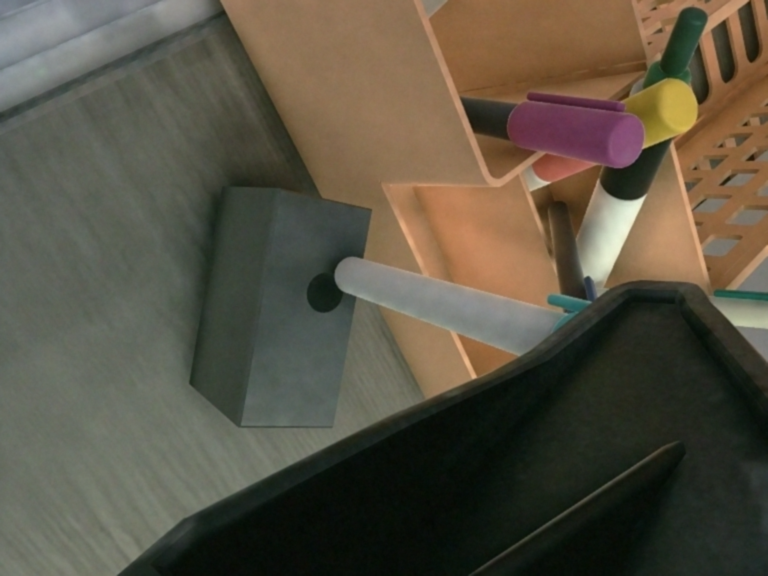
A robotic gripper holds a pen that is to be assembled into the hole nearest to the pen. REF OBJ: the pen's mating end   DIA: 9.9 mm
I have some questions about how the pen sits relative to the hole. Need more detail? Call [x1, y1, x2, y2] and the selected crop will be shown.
[270, 180, 430, 340]
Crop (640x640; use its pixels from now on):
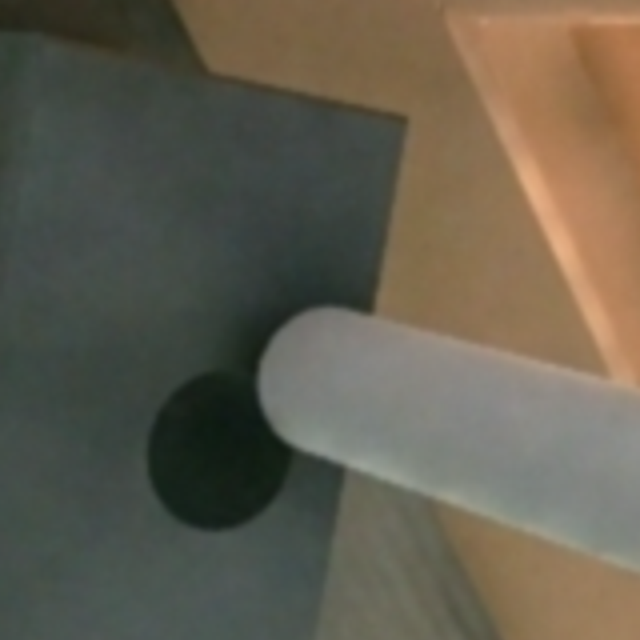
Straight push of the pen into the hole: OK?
Not yet. Shift the pen 7 mm down in the image and 4 mm closer to the camera. Then slide it straight in.
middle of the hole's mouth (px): (221, 450)
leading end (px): (315, 376)
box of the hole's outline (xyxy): [146, 369, 292, 531]
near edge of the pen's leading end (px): (254, 358)
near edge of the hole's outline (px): (150, 431)
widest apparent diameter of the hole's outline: 164 px
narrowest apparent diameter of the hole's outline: 143 px
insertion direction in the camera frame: [-0.54, -0.14, 0.83]
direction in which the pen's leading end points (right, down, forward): [-0.52, -0.17, 0.84]
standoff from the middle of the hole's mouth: 2 mm
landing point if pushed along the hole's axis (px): (299, 372)
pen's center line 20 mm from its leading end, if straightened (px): (473, 415)
